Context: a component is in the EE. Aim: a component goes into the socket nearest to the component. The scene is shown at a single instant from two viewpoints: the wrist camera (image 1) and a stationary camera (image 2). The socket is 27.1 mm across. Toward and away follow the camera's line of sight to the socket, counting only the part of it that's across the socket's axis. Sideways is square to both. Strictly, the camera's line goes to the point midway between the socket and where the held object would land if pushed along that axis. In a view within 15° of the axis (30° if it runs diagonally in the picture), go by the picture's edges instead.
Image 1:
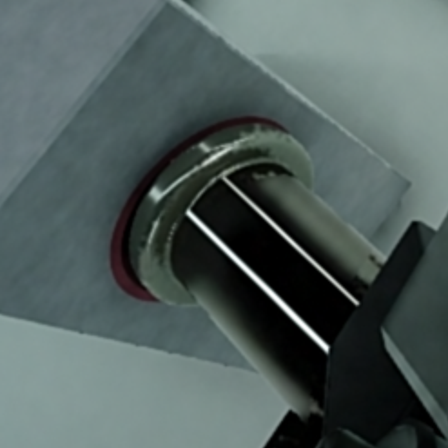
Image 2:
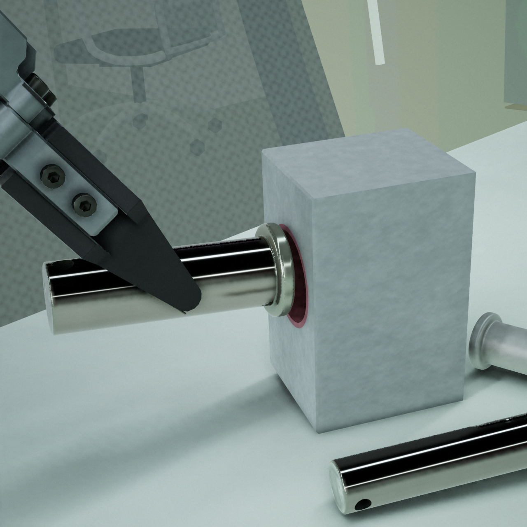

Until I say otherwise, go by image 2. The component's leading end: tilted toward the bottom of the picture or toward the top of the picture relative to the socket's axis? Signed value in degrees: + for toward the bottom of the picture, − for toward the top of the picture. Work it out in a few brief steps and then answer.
Leading end at [280, 268]
50 mm back along its center line: [103, 291]
If it were straight, that would be at [104, 300]
The difference has a component of 9.1 px toward the top of the picture
At about 3.73 px/mm, that's 9.1 / 3.73 = 2.4 mm
Its rear end leans asin(2.4 / 50) = 3° that way, so its leading end points toward the bottom of the picture
Final answer: 3
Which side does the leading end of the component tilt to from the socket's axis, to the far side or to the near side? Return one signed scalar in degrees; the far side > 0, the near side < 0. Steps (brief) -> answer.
If it were straight, the component would be seen about 74° from end-on
It's seen about 72° from end-on
Its rear end leans 74 - 72 = 2° to the near side, so its leading end points to the far side
Final answer: 2
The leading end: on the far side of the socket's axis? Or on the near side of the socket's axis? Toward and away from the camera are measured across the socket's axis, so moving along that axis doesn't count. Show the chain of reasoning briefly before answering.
Image 2: leading end at [280, 268], socket at [289, 276]
Image 1: leading end at [217, 207], socket at [210, 211]
Let g be the gap along the axis, d the offset away from image 2's camera, and s the offset downward in image 2
s ≈ -2.5 mm
In image 2 it looks 2.2 mm out along the axis: 0.96 g + 0.29 d = 2.2
In image 1 it looks -1.0 mm across the axis (down is positive): 0.78 d - 0.63 s = -1.0
Solving: g = 3.3 mm, d = -3.3 mm
Final answer: near side
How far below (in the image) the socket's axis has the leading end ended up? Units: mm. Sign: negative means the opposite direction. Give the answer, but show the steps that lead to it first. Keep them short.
Leading end at [280, 268], socket at [289, 276]
Gap along the axis ≈ 3.3 mm
Pushed straight in, it lands at [291, 266]
Its miss has a component of 8.8 px toward the top of the picture
Scale that way ≈ 3.52 px/mm
Offset = 8.8 / 3.52 = 2.5 mm
Final answer: -2.5
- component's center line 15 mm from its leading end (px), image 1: [285, 275]
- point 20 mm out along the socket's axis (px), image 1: [302, 303]
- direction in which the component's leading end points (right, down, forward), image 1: [-0.66, -0.49, 0.58]
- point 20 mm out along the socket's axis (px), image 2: [222, 288]
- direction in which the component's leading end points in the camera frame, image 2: [0.95, -0.12, 0.29]
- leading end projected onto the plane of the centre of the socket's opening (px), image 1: [203, 193]
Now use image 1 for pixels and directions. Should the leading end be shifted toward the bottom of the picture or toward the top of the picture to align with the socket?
down
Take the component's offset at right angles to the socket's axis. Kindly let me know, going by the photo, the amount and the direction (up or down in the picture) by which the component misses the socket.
Up, 1.1 mm
